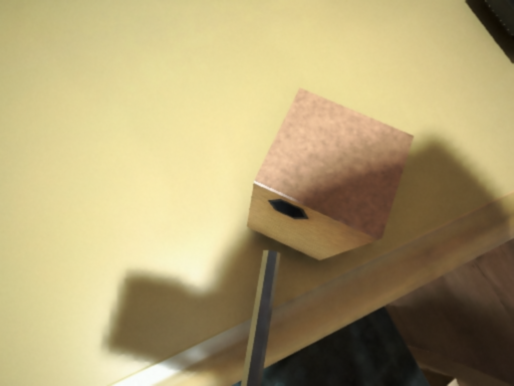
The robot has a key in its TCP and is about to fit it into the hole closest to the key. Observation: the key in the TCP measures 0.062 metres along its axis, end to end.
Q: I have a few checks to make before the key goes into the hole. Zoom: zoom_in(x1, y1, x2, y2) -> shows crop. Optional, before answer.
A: zoom_in(100, 126, 360, 386)
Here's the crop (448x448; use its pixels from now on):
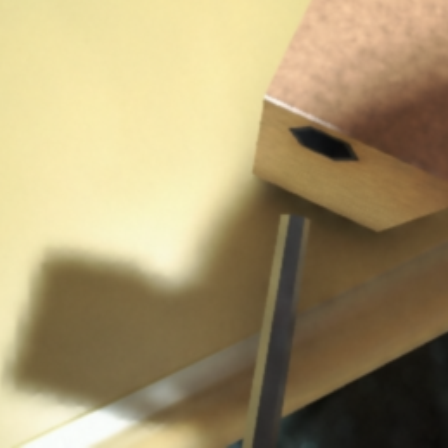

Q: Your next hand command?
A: Tilt the key's back end 14 degrees left, pivoting on its leading end. Shift the key 4.2 mm farther from the camera. Then guide it straight in.
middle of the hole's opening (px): x=323, y=144
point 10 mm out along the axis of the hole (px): x=299, y=200
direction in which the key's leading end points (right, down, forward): [0.18, -0.92, 0.34]
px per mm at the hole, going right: 6.2
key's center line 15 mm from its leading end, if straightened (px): x=252, y=317
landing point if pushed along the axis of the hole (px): x=329, y=138
